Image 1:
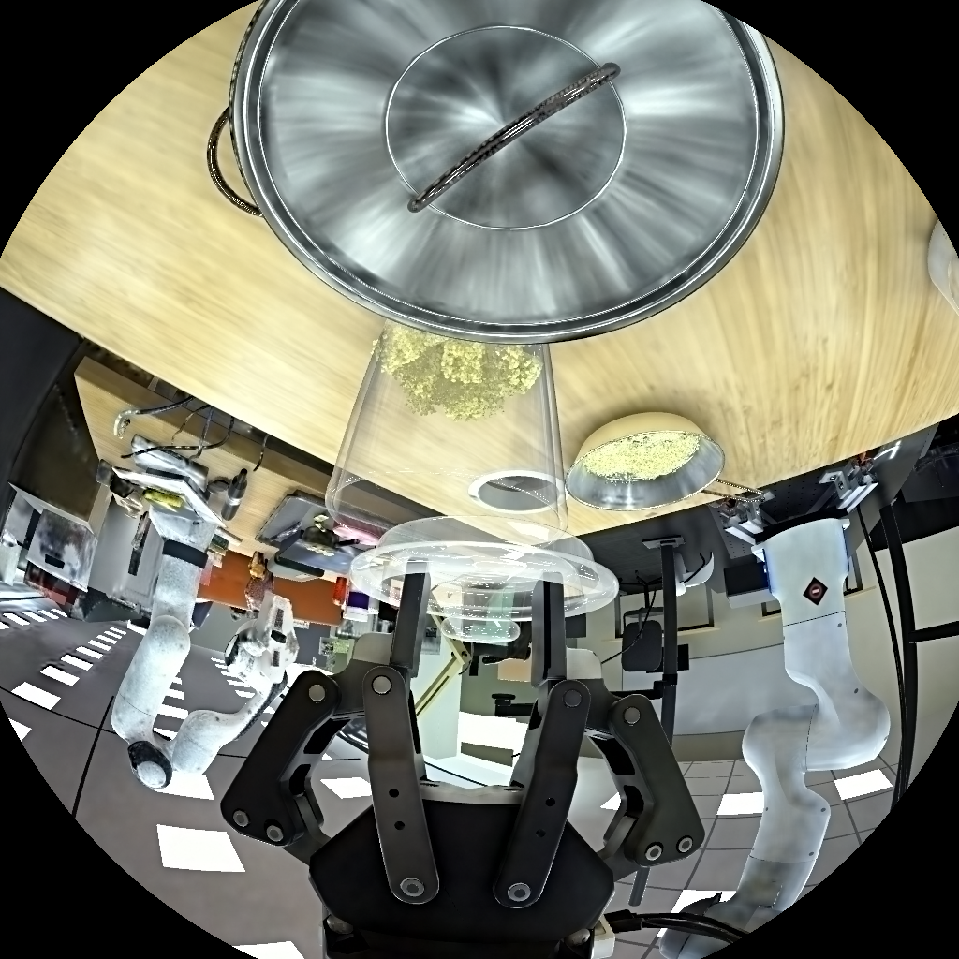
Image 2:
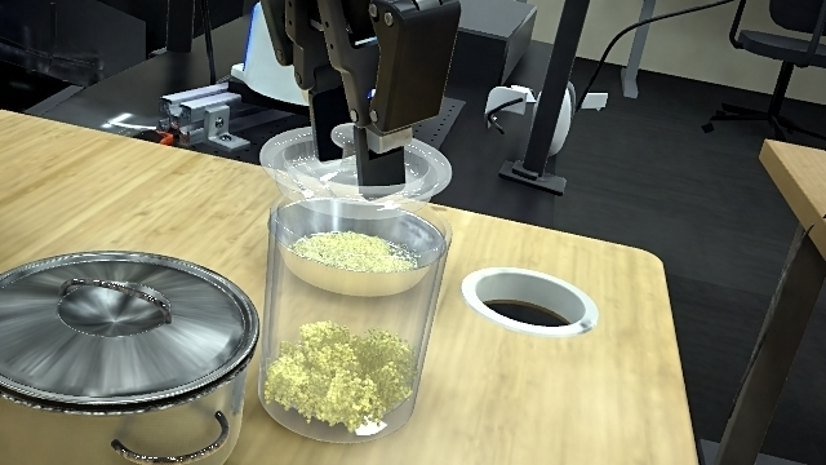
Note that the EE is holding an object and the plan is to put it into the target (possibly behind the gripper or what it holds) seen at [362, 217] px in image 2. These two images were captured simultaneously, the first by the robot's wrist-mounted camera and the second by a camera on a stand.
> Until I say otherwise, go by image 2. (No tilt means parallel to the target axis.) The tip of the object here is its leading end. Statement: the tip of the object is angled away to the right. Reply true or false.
true
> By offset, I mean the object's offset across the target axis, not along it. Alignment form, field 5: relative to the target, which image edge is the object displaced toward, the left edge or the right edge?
Left edge
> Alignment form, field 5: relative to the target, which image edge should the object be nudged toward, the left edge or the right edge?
Right edge
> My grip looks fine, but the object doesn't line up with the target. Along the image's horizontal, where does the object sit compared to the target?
To the left of it.
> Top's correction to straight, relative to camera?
2.5° away from the camera.
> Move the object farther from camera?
No
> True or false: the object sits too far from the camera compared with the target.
True
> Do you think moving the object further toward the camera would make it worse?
No
